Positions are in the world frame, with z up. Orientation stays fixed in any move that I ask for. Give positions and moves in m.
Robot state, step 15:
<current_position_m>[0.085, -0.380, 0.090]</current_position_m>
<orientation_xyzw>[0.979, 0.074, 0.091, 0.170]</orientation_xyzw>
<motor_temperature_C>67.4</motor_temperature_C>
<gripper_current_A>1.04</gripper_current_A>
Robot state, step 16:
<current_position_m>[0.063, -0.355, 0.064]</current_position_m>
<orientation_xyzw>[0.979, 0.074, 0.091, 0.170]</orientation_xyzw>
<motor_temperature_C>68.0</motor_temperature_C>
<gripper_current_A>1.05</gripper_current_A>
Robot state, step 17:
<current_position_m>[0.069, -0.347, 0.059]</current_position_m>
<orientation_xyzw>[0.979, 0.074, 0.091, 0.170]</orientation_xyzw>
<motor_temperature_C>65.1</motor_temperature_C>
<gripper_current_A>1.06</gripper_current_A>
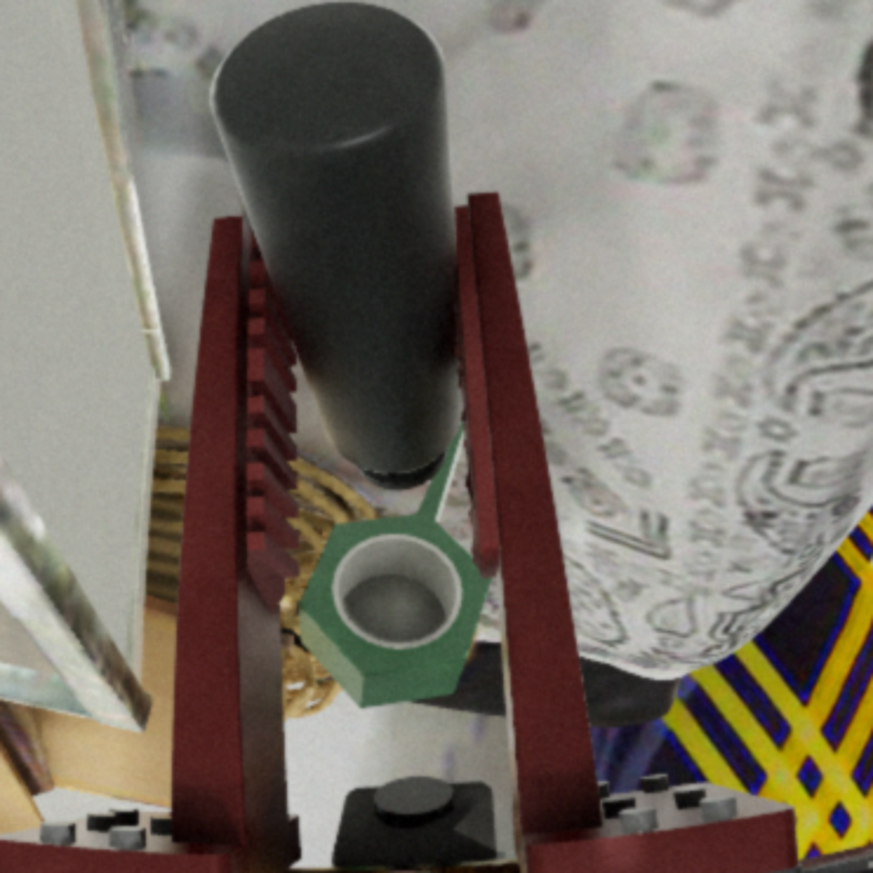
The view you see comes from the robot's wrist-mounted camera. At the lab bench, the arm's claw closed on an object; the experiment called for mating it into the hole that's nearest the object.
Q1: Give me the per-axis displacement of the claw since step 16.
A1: [0.006, 0.008, -0.005]
